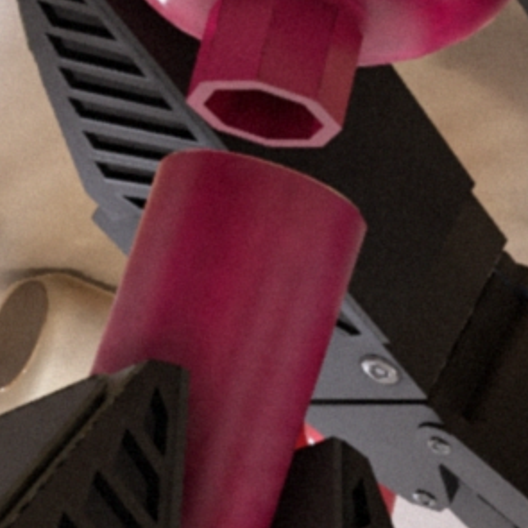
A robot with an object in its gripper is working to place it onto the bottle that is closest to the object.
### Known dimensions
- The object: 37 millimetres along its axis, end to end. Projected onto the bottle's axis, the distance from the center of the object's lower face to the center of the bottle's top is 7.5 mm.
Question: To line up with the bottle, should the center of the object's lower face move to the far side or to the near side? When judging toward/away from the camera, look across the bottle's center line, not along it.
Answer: Far side

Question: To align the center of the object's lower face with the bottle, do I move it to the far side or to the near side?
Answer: Far side

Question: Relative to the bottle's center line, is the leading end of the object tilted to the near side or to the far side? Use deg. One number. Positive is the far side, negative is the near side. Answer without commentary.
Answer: -4

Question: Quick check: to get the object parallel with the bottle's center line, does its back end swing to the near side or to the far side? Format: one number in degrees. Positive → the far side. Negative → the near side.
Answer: -4

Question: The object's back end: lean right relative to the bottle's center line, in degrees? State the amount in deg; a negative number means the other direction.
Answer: -4

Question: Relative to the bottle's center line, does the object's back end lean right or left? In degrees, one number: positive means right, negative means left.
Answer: -4
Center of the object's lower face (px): (264, 191)
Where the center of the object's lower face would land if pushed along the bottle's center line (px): (285, 109)
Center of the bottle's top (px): (263, 116)
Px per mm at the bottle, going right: 11.7
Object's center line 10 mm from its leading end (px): (227, 303)
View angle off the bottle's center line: 68°
